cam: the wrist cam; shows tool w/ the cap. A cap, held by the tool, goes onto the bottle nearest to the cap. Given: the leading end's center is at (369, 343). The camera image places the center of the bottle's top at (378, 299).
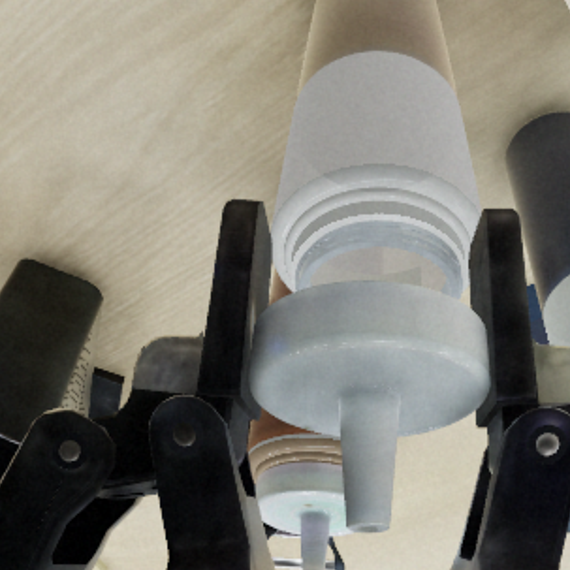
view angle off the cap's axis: 61°
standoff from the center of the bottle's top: 22 mm
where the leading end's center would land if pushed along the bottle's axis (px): (369, 257)
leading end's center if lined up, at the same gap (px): (379, 382)
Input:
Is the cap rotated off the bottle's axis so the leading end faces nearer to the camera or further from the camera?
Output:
nearer
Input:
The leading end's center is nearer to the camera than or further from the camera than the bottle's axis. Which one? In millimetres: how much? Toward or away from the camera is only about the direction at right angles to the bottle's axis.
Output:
12 mm nearer
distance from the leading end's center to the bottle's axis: 12 mm
